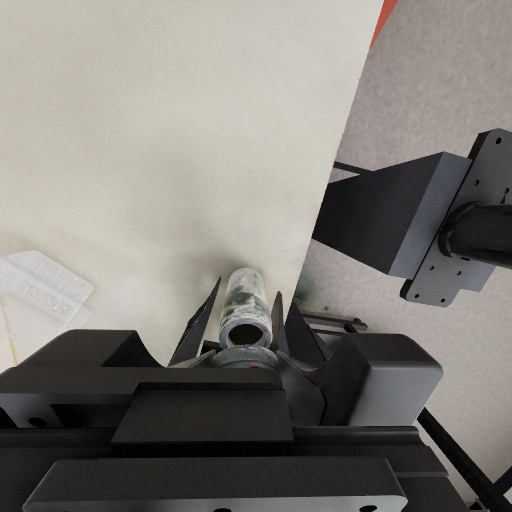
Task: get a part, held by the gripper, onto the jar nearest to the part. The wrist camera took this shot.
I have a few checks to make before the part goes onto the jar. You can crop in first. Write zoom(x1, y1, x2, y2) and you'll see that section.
zoom(140, 280, 290, 430)
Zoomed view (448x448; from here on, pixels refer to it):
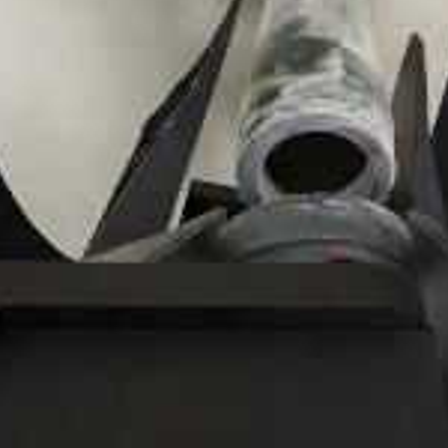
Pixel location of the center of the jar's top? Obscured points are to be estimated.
[315, 179]
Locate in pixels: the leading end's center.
[313, 251]
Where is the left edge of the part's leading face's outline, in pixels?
[210, 256]
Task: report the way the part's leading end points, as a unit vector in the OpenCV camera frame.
[-0.06, -0.51, 0.86]
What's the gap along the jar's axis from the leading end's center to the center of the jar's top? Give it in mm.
15 mm
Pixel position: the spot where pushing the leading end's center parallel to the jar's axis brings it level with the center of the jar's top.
[313, 204]
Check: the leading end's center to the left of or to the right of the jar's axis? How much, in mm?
left, 1 mm
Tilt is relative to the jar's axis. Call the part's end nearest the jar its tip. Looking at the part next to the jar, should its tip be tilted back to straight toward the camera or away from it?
Its tip should be tilted back away from the camera.
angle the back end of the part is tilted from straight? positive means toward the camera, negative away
-14°
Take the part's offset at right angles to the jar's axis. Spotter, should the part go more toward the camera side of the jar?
Yes
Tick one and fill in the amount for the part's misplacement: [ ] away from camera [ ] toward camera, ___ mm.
Away from camera, 9 mm
